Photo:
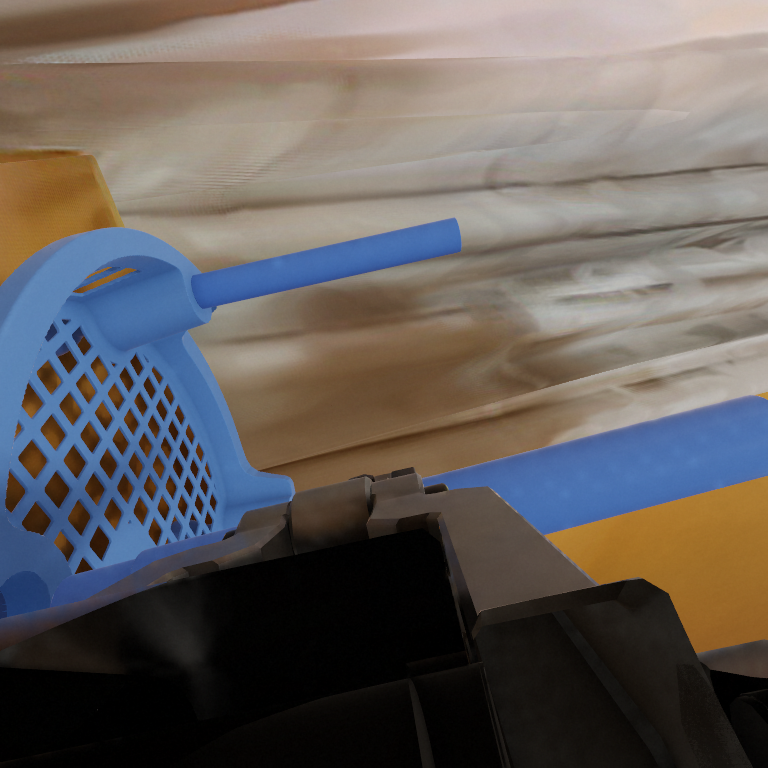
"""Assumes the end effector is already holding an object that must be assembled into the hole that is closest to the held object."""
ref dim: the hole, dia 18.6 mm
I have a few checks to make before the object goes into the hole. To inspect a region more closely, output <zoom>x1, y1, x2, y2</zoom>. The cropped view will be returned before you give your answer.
<zoom>0, 520, 180, 700</zoom>
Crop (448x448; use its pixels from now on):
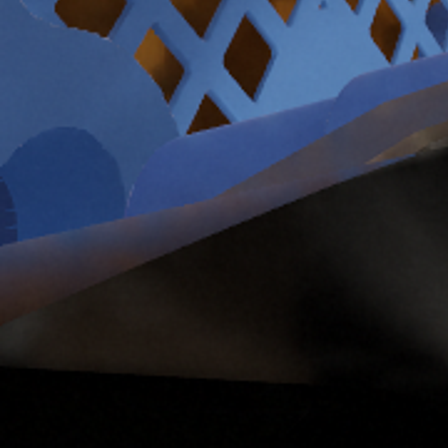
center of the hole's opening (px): (57, 225)
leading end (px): (176, 232)
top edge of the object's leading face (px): (172, 138)
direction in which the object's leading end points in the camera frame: [-0.97, 0.24, -0.05]
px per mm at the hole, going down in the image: 10.7
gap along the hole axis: 12 mm
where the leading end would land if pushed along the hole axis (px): (58, 258)

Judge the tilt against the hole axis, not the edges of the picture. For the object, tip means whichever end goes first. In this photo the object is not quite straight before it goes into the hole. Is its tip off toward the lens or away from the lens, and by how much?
Toward the lens, 2°

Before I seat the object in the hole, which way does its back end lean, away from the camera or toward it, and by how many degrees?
Away from the camera, by 2 degrees.

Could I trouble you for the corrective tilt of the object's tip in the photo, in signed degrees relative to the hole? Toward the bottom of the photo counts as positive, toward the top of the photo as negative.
-2°
